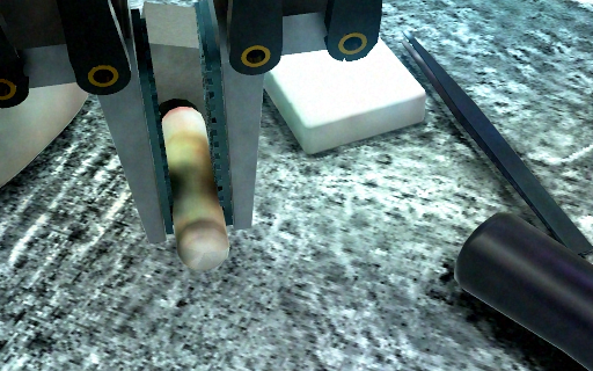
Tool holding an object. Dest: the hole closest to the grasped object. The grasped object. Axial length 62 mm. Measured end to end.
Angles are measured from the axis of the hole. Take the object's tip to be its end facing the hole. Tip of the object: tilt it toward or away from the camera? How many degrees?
Toward, 7°
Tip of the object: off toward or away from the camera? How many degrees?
Away, 7°
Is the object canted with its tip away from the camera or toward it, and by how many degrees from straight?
Tip away from the camera, 7°
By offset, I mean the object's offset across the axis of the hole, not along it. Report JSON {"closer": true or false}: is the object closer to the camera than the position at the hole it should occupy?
{"closer": true}
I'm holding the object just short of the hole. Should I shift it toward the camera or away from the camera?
I should shift it away from the camera.
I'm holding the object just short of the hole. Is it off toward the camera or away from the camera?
It's off toward the camera.
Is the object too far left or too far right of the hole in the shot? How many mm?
Right, 1.6 mm
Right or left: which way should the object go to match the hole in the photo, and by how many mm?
Left, 1.6 mm
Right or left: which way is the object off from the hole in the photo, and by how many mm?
Right, 1.6 mm
